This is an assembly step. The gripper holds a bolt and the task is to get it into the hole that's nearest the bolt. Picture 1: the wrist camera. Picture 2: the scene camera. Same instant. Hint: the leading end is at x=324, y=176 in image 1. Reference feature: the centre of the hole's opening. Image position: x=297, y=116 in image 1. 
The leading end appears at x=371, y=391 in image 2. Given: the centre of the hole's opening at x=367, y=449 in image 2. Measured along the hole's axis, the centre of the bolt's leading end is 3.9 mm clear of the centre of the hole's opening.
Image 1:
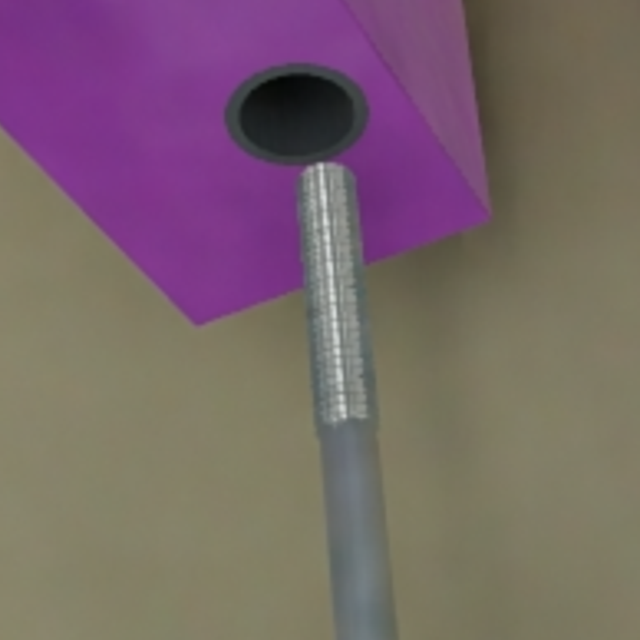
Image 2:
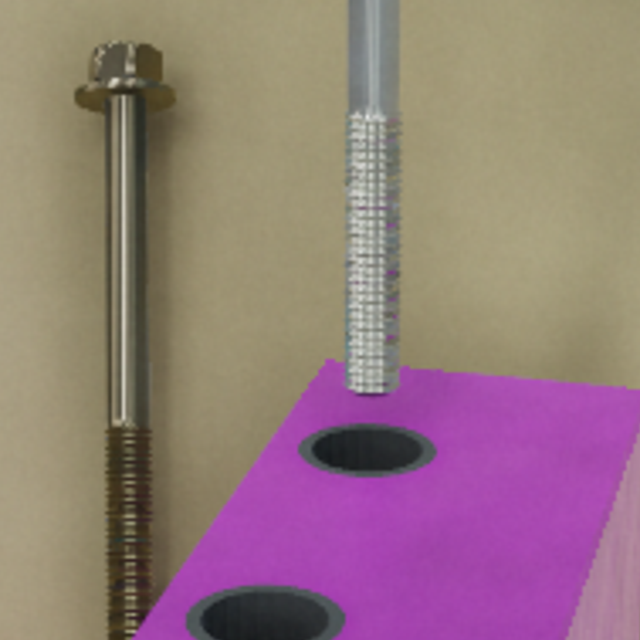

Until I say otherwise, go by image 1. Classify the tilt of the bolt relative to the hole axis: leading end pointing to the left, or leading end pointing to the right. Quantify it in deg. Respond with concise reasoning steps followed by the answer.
Leading end at x=324, y=176
30 mm back along its center line: x=354, y=501
If it were straight, that would be at x=346, y=499
The difference has a component of 7.9 px to the right
At about 14.27 px/mm, that's 7.9 / 14.27 = 0.6 mm
Its tail end leans asin(0.6 / 30) = 1° that way, so its leading end points to the left
Answer: left, 1°

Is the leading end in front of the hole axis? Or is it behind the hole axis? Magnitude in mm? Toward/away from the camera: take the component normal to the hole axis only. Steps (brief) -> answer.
Image 1: leading end at x=324, y=176, hole at x=297, y=116
Image 2: leading end at x=371, y=391, hole at x=367, y=449
Let g be the gap along the axis, d the offset away from image 1's camera, and s the offset to the right in image 1
s ≈ 1.9 mm
In image 1 it looks 4.9 mm out along the axis: 0.72 g + 0.69 d - 0.01 s = 4.9
In image 2 it looks 0.3 mm across the axis (right is positive): 0.61 d - 0.79 s = 0.3
Solving: g = 4.0 mm, d = 3.0 mm
Answer: behind, 3.0 mm

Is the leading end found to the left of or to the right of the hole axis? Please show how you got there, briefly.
Leading end at x=324, y=176, hole at x=297, y=116
Gap along the axis ≈ 3.9 mm
Pushed straight in, it lands at x=322, y=140
Its miss has a component of 24.0 px to the right
Scale that way ≈ 12.45 px/mm
Offset = 24.0 / 12.45 = 1.9 mm
Answer: right
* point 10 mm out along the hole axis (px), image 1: x=302, y=212
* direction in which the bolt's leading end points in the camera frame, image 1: [-0.05, -0.83, 0.55]
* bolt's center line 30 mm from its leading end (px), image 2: x=373, y=42
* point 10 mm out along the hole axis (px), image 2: x=368, y=337
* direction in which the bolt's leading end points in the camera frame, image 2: [0.00, 0.96, 0.30]
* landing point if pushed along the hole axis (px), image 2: x=371, y=433
